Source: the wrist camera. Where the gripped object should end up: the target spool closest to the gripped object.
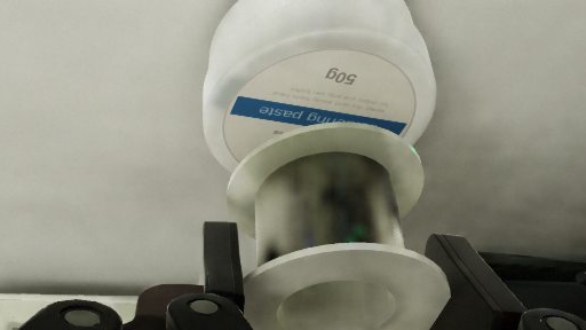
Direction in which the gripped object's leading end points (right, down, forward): [0.04, -0.81, 0.59]
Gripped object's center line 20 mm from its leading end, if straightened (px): [330, 261]
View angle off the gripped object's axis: 50°

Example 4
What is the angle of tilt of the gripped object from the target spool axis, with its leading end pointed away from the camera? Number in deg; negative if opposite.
-1
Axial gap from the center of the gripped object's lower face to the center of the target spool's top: 30.2 mm
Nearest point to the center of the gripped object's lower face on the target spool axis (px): [327, 211]
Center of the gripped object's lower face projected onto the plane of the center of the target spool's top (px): [312, 100]
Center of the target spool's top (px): [316, 122]
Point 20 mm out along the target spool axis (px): [323, 179]

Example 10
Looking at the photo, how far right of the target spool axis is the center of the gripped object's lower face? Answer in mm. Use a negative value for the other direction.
-0.6

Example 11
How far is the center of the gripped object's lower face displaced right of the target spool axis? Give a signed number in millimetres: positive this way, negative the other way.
-0.6

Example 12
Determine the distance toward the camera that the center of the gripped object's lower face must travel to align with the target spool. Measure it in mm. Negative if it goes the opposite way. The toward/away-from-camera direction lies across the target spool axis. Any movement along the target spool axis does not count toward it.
-7.8
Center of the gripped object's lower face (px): [322, 190]
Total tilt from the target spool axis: 1°
